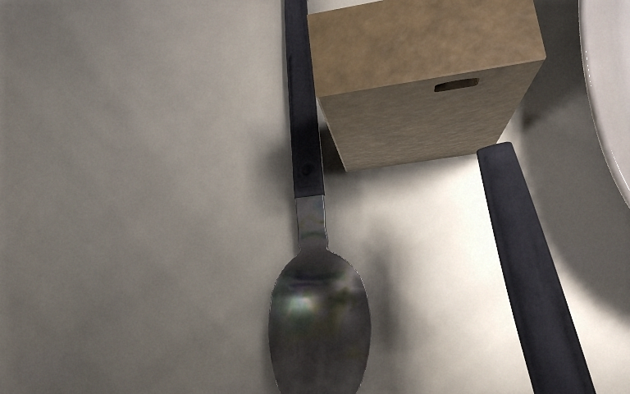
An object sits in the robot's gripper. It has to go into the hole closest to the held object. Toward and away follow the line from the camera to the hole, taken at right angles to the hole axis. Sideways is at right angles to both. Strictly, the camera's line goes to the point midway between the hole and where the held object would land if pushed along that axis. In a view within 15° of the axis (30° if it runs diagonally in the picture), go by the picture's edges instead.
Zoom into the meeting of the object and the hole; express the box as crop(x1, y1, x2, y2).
crop(370, 30, 630, 290)
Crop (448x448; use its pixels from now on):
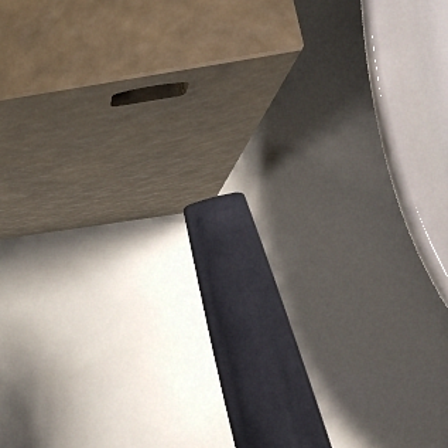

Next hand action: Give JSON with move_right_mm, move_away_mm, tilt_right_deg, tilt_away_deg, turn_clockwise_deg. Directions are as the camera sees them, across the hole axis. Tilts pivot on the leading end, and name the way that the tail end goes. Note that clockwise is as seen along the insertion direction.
{"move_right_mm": -6.1, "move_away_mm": -2.4, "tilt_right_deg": -4, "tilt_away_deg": 10, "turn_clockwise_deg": 12}

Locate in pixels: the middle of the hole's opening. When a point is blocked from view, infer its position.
[149, 93]

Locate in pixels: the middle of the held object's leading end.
[211, 198]

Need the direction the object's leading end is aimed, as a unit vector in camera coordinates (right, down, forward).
[-0.09, -0.91, 0.41]

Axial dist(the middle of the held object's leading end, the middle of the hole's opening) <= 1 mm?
No

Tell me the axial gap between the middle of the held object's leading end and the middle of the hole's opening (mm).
18.2

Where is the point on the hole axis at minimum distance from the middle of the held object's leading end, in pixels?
[169, 202]

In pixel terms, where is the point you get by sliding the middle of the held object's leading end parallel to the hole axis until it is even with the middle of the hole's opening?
[190, 90]

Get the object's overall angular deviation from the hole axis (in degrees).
11
